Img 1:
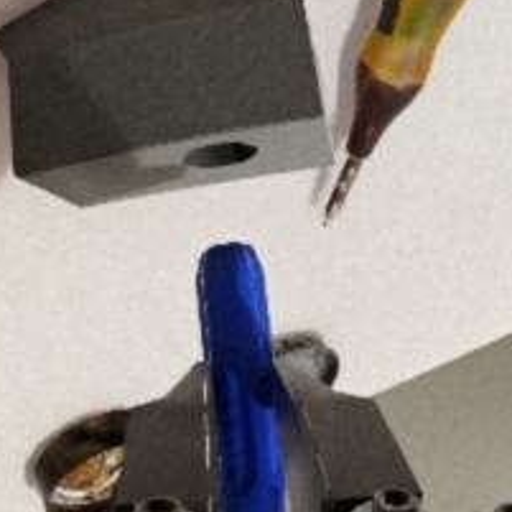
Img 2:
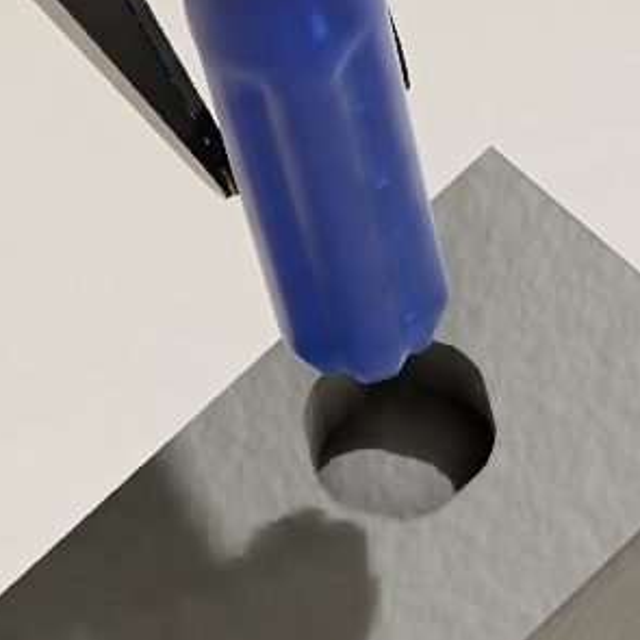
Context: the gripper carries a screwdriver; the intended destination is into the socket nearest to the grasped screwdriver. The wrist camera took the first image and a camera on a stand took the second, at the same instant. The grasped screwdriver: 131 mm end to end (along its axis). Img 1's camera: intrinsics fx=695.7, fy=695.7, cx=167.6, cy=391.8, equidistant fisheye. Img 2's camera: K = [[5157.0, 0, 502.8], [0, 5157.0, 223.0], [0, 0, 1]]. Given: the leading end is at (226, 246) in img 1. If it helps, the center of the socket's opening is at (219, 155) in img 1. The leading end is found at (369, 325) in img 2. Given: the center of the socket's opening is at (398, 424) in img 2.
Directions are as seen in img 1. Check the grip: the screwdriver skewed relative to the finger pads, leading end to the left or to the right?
Left
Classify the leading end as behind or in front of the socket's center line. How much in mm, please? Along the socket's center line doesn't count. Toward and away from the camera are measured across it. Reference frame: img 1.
0 mm
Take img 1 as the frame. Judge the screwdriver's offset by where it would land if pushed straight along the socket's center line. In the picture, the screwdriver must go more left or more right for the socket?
More right
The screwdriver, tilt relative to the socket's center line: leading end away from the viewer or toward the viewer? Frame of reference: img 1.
Away
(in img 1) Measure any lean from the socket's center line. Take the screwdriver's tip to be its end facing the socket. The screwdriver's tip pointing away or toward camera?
away
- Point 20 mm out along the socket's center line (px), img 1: (230, 247)
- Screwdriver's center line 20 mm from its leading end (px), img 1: (237, 342)
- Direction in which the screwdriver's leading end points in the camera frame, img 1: [-0.10, -0.99, 0.05]
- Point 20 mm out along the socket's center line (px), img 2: (374, 315)
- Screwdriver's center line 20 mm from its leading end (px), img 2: (335, 195)
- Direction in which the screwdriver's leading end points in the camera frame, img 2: [0.10, 0.50, 0.86]
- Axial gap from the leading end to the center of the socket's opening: 20 mm
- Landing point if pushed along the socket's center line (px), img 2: (392, 432)
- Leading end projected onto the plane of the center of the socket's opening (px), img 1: (216, 156)
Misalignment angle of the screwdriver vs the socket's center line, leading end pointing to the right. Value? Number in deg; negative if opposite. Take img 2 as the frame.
1
